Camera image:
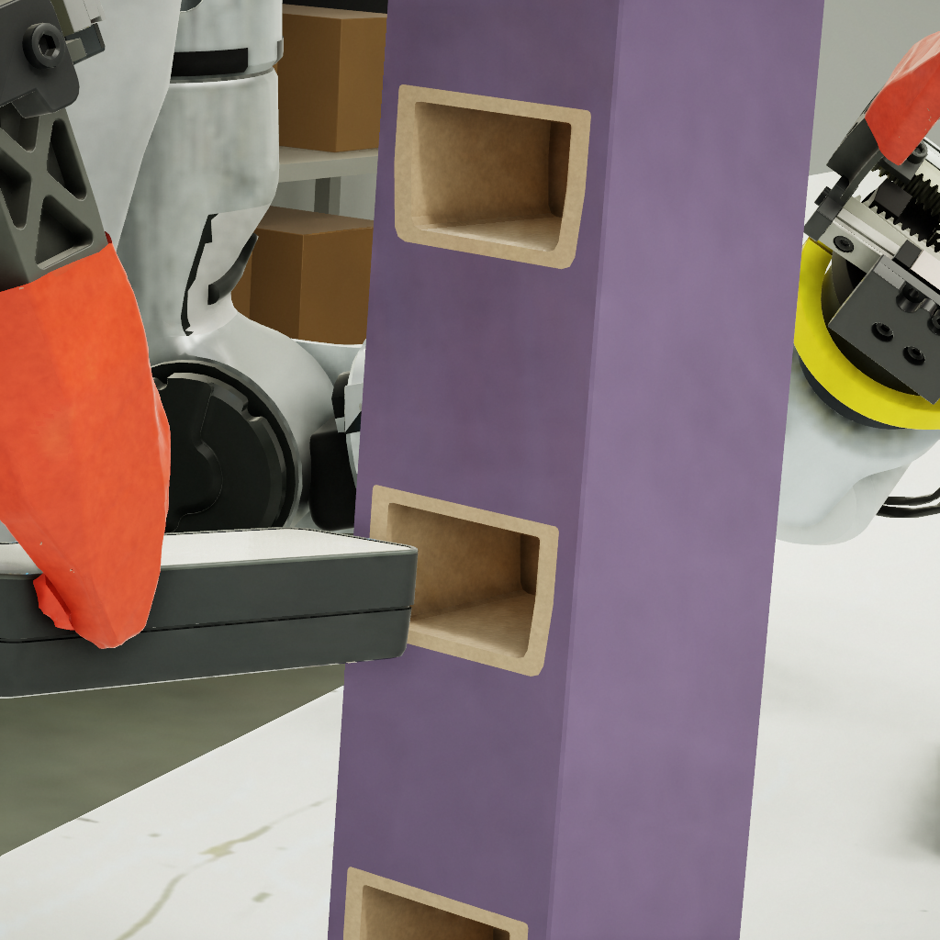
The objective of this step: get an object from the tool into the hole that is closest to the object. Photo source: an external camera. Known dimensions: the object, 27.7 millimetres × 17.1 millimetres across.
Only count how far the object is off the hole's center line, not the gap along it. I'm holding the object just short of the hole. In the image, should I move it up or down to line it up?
down
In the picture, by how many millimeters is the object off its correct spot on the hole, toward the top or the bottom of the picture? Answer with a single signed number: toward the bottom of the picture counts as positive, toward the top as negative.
-2.0 mm
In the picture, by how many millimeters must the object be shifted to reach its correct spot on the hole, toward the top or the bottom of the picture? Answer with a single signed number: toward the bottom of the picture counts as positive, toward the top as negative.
+2.0 mm
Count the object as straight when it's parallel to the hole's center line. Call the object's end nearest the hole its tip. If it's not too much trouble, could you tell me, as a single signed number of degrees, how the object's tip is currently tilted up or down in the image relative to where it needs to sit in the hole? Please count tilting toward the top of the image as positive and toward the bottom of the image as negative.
-5.3°
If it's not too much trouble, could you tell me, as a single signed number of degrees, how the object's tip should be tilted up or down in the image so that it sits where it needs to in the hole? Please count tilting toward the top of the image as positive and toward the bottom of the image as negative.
+5.3°
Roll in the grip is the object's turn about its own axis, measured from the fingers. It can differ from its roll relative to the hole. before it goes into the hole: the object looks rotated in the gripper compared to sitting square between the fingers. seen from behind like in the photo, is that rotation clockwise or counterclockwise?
clockwise
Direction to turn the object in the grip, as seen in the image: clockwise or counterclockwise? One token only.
counterclockwise
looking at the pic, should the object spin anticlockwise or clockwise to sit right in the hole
clockwise
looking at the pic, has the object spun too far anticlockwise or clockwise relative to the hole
anticlockwise
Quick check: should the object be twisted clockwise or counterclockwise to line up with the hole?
clockwise
